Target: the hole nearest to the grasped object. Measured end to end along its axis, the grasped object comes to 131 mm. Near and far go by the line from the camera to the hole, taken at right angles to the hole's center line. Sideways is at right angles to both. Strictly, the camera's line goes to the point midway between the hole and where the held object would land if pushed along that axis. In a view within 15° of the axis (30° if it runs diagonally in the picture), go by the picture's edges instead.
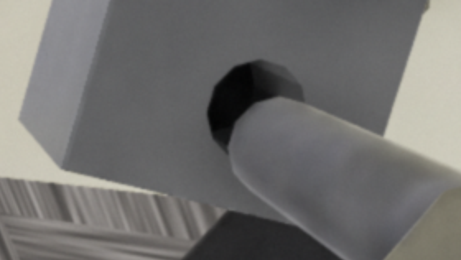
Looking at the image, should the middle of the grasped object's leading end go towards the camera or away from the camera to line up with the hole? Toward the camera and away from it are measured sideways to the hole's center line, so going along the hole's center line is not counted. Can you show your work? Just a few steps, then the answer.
Leading end at [273, 144], hole at [257, 111]
Gap along the axis ≈ 21.8 mm
Pushed straight in, it lands at [213, 109]
Its miss has a component of 39.1 px towards the camera
Scale that way ≈ 7.35 px/mm
Offset = 39.1 / 7.35 = 5.3 mm
Answer: Away

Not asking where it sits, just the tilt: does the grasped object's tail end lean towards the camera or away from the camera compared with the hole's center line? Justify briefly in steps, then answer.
If it were straight, the grasped object would be seen about 24° from end-on
It's seen about 19° from end-on
Its tail end leans 24 - 19 = 5° towards the camera, so its leading end points away from the camera
Answer: Towards

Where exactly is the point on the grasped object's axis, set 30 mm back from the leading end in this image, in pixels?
[370, 200]

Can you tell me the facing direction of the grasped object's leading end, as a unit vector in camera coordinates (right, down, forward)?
[-0.28, -0.18, 0.94]

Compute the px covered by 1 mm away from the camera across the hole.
7.2
